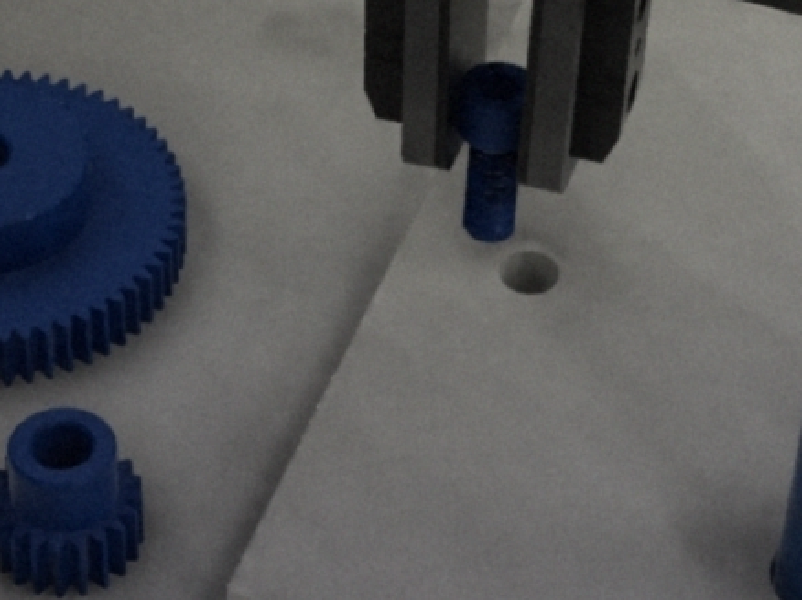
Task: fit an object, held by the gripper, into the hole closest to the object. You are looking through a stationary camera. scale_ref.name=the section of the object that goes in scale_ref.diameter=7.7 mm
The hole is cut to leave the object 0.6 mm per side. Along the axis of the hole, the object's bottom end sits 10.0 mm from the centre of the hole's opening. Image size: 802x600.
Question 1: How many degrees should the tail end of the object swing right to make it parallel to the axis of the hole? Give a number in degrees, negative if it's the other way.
-1
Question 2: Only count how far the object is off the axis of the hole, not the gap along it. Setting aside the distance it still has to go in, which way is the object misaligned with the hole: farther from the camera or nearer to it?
Nearer
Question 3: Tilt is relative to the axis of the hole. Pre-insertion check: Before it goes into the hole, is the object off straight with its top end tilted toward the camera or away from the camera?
Its top end is tilted 5° away from the camera.
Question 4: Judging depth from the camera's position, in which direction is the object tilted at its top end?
Away from the camera's position
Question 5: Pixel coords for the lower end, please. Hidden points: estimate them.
(488,226)
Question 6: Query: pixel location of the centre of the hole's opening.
(529,271)
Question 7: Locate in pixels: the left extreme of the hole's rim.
(499,269)
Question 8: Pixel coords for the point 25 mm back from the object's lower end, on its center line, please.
(500,93)
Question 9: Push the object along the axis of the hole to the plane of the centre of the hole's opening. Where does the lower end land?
(484,273)
